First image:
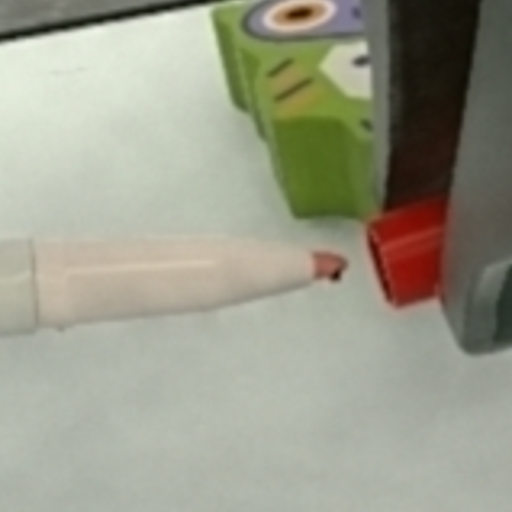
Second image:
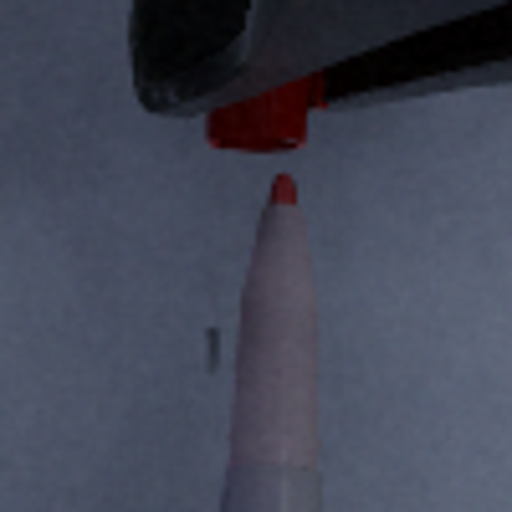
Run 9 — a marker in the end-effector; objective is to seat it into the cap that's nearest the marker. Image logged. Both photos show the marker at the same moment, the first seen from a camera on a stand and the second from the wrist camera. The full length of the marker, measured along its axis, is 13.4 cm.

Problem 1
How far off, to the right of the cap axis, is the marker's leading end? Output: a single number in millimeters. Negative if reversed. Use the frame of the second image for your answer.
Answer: +3.0
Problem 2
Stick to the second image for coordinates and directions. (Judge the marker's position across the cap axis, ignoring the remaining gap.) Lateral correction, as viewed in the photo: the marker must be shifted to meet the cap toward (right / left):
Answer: Left
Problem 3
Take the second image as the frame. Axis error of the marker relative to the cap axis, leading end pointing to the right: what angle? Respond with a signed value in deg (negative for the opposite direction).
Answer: 0
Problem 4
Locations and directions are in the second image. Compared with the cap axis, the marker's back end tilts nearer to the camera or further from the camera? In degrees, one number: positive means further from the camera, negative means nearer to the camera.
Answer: -15
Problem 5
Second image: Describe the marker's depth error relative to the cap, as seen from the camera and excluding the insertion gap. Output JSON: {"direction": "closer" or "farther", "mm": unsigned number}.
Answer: {"direction": "closer", "mm": 3.7}
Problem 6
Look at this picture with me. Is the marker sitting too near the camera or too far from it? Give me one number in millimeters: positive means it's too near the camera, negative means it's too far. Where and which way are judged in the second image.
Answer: +3.7 mm
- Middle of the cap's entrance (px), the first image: x=379, y=266
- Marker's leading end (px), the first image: x=348, y=264
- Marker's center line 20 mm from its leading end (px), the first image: x=160, y=278
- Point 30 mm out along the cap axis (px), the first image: x=115, y=346
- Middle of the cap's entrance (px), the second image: x=256, y=144
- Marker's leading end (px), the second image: x=284, y=174
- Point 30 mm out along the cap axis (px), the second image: x=247, y=417
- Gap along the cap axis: 3.8 mm
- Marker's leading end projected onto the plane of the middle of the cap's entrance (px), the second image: x=285, y=139
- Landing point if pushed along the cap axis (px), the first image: x=382, y=254
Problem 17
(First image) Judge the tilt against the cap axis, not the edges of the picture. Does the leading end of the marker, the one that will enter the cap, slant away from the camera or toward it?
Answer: away
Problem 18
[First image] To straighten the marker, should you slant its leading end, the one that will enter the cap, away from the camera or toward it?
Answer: toward
